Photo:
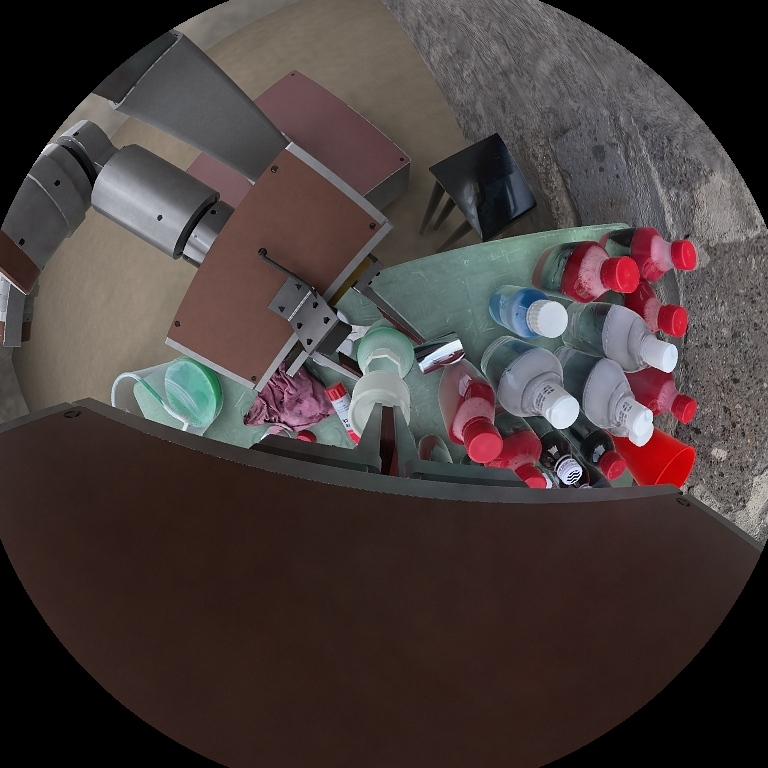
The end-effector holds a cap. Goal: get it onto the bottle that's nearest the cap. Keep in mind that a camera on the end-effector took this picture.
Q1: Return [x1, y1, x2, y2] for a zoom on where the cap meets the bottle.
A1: [290, 340, 420, 470]
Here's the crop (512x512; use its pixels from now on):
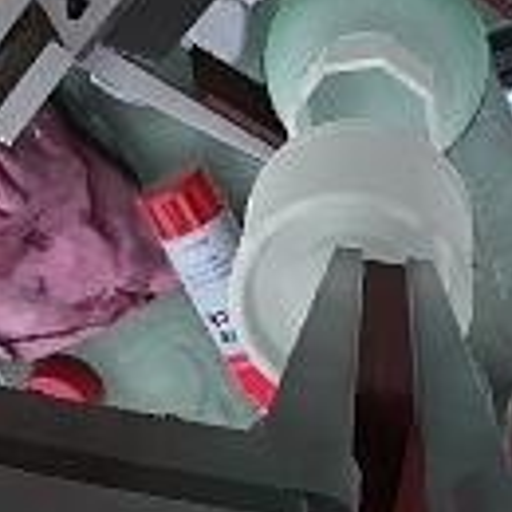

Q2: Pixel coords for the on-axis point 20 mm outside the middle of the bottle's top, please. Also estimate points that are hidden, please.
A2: (354, 173)

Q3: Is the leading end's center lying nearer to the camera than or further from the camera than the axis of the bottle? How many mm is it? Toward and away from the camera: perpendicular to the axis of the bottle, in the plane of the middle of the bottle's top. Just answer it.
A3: Further, 3.9 mm

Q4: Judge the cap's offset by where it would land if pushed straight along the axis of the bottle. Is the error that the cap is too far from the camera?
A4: Yes

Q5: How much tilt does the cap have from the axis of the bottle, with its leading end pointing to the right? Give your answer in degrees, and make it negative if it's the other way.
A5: -0.9

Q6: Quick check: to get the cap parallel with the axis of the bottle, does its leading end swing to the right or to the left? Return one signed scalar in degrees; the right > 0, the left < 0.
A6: 0.9

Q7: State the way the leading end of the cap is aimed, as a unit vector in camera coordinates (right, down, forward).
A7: [0.04, -0.35, 0.94]

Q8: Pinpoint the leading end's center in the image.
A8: (359, 222)

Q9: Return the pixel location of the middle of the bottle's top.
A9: (362, 132)

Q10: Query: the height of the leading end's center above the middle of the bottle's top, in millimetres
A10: 28.3 mm

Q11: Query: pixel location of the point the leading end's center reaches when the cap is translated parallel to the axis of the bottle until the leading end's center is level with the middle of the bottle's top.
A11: (370, 157)

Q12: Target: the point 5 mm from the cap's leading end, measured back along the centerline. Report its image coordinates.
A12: (358, 236)
